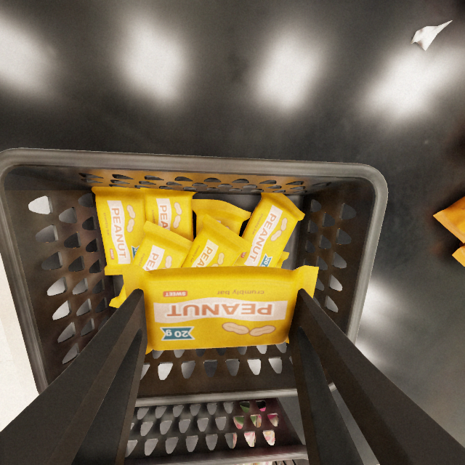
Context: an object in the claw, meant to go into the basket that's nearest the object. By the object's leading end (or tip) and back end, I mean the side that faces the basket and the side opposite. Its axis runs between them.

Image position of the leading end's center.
(221, 298)

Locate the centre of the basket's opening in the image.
(203, 300)

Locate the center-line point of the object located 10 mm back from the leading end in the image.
(222, 315)

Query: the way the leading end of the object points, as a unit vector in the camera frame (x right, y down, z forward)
[-0.10, -0.32, 0.94]

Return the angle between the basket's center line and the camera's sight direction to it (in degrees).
33

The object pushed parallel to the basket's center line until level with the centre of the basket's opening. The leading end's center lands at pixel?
(219, 271)

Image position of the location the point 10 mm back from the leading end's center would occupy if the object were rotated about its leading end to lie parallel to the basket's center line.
(222, 313)

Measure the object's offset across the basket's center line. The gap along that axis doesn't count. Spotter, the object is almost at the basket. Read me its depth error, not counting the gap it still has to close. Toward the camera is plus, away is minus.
+17.8 mm

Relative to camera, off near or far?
Near

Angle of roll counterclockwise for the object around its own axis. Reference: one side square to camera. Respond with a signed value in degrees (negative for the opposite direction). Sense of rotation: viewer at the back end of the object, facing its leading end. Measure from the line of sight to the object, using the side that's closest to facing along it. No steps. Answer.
-5

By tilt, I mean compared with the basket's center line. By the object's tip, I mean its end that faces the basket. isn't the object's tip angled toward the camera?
yes

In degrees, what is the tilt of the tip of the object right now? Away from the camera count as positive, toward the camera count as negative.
-4°

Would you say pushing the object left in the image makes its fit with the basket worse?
No

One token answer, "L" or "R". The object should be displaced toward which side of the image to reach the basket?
L

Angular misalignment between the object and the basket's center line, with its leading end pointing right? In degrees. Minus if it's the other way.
-1
